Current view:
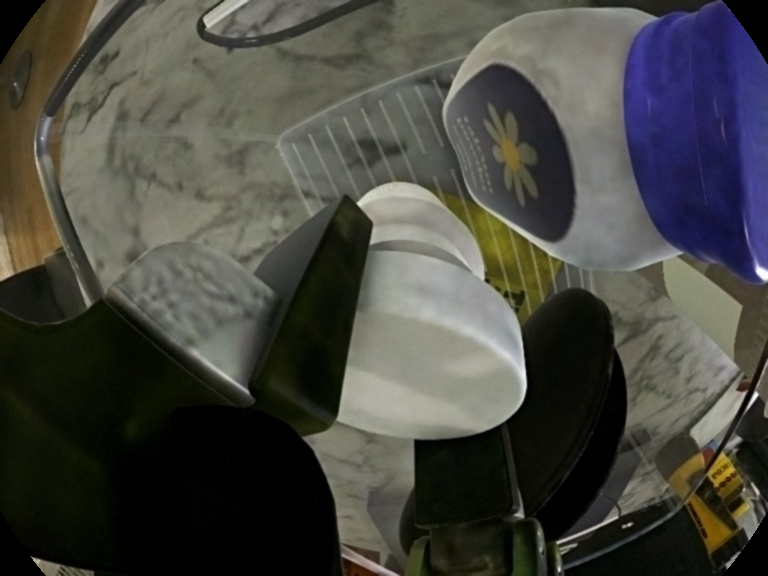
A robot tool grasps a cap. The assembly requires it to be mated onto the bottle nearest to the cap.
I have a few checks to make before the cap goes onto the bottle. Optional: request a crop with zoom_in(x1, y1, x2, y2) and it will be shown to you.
zoom_in(230, 180, 600, 550)
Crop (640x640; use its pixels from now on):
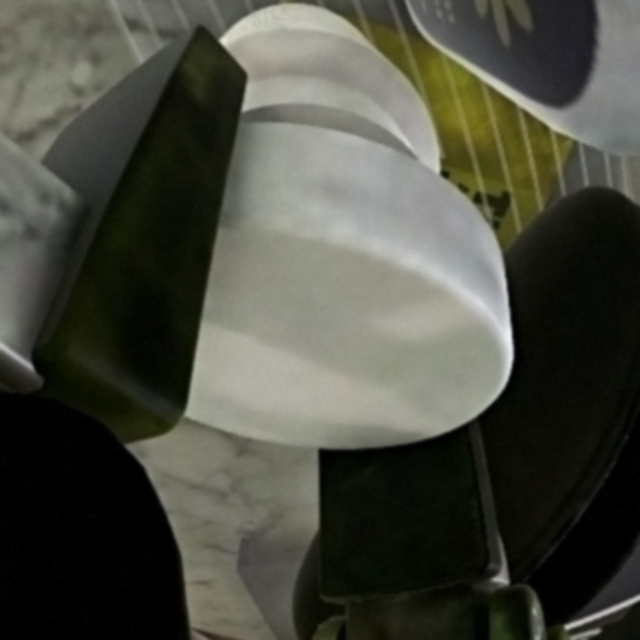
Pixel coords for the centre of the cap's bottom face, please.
[294, 286]
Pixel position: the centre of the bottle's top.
[296, 252]
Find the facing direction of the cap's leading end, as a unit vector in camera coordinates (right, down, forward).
[0.20, -0.69, 0.70]
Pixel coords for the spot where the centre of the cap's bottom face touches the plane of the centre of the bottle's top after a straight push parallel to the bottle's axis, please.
[294, 239]
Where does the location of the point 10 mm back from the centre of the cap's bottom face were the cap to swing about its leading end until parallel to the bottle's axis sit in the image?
[294, 344]
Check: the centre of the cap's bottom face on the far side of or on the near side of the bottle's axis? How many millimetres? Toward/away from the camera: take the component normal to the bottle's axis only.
Near side, 2 mm
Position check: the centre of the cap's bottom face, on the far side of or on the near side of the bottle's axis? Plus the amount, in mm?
Near side, 2 mm
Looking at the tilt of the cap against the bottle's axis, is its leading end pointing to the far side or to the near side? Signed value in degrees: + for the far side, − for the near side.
-20
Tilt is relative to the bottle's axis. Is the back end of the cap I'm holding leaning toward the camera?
No.
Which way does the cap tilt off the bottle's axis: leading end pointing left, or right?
Right
